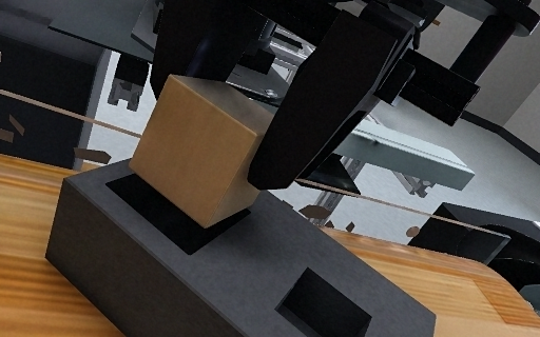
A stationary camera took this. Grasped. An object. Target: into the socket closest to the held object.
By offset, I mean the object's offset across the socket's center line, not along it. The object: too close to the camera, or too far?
Too far
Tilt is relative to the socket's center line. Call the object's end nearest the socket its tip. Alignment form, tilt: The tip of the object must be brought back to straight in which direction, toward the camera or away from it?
The tip must be brought back 8° away from the camera.
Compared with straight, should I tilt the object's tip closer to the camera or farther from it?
Farther from the camera.
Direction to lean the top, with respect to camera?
Toward the camera.
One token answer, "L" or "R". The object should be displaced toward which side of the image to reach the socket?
L
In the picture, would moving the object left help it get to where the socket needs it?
Yes
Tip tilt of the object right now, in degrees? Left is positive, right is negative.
+4°
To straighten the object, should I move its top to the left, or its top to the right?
Top to the left
